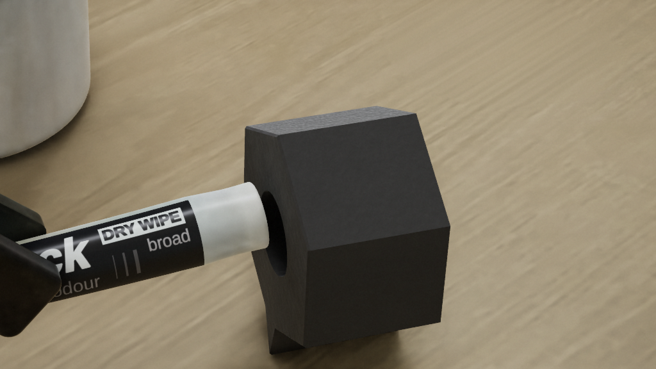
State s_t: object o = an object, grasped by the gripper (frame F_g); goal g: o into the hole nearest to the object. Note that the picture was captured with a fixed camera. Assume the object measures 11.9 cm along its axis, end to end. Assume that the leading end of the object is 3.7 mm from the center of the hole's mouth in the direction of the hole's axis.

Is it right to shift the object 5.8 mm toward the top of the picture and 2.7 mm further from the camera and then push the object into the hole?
No. That move goes the wrong way. Tilt the object's back end 4° toward the top of the picture and 2° nearer to the camera, pivoting on its leading end. Shift the object 5.8 mm toward the bottom of the picture and 2.7 mm further from the camera. Then guide it straight in.
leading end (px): [258, 215]
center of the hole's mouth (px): [273, 234]
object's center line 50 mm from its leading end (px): [75, 261]
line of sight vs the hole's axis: 76°
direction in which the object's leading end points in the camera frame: [0.94, -0.23, 0.24]
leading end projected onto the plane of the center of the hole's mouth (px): [272, 212]
